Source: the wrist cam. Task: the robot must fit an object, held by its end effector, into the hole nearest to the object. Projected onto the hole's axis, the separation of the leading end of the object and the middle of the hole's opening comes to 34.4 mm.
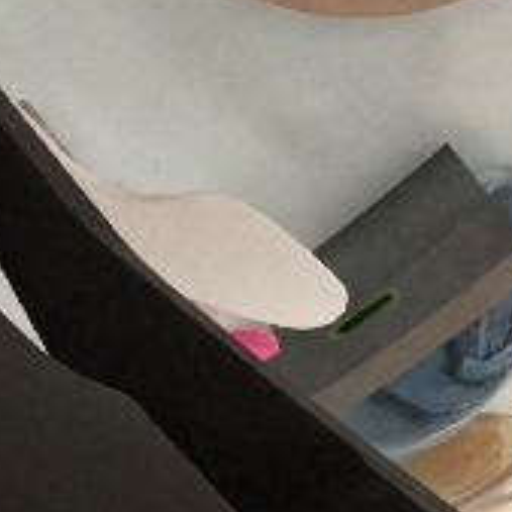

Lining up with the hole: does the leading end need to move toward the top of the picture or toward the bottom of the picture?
Up

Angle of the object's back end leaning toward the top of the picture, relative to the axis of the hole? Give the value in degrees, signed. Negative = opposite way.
-1.5

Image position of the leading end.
(336, 315)

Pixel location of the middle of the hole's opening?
(364, 314)

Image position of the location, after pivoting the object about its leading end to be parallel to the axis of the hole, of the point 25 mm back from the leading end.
(290, 289)

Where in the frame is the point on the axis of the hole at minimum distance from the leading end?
(314, 283)
